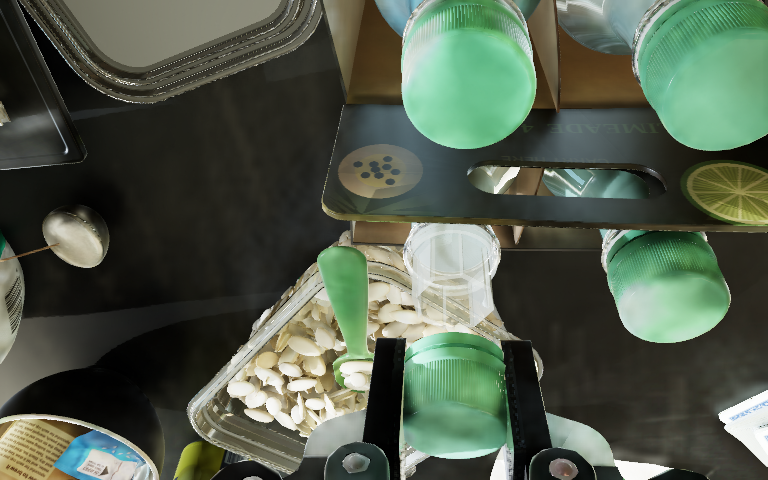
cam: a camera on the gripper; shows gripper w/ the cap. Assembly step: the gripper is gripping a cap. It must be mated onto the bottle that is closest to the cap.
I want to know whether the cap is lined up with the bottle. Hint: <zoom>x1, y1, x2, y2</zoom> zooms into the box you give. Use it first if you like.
<zoom>280, 210, 550, 480</zoom>
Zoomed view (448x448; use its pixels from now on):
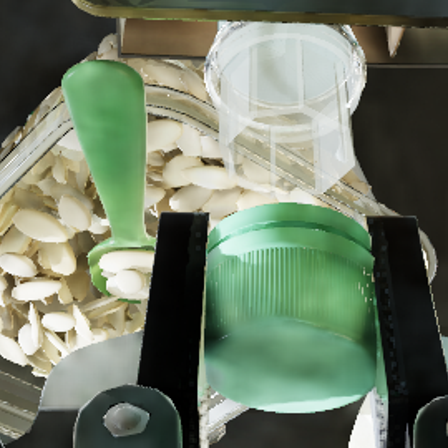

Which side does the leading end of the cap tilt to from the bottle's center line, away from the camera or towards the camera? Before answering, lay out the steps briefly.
Leading end at [288, 252]
10 mm back along its center line: [289, 313]
If it were straight, that would be at [290, 310]
The difference has a component of 3.4 px away from the camera
At about 4.3 px/mm, that's 3.4 / 4.3 = 0.8 mm
Its back end leans asin(0.8 / 10) = 5° that way, so its leading end points towards the camera
Answer: towards

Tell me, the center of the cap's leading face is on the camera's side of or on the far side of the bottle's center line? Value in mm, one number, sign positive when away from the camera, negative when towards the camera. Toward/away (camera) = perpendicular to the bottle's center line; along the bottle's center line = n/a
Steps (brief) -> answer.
Leading end at [288, 252], bottle at [286, 154]
Gap along the axis ≈ 12.8 mm
Pushed straight on, it lands at [286, 186]
Its miss has a component of 31.9 px away from the camera
Scale that way ≈ 4.48 px/mm
Offset = 31.9 / 4.48 = 7.1 mm
Answer: 7.1

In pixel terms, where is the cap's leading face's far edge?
[290, 298]

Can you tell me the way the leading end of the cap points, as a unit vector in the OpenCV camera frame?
[0.06, -0.71, 0.70]
